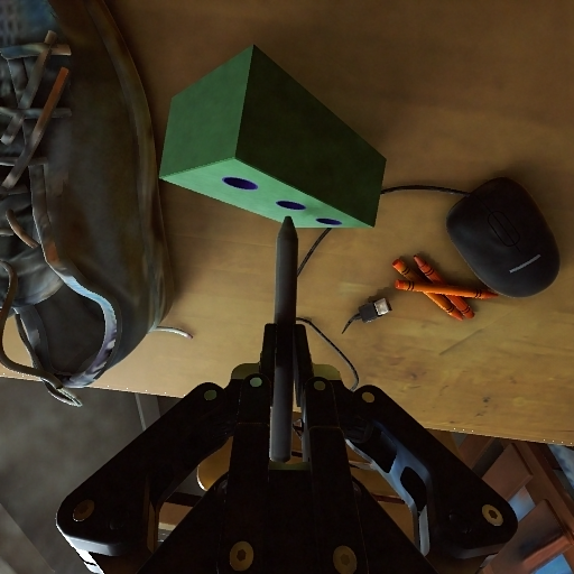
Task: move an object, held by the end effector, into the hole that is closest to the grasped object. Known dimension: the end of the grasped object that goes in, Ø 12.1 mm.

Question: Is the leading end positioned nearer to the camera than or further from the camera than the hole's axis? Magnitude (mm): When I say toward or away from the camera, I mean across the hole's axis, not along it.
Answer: Unclear from this view: probably between 6.0 mm nearer and 5.0 mm further. I'd look again from closer, or from another side.
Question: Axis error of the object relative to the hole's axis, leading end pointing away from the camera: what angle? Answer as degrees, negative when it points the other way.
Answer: 1
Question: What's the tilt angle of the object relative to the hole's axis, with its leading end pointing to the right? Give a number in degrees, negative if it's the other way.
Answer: -8
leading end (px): (288, 215)
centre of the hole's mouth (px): (290, 205)
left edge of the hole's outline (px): (277, 203)
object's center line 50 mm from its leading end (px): (285, 307)
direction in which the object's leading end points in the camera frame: [0.03, -1.00, -0.01]
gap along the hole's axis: 5.6 mm
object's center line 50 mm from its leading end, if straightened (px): (272, 305)
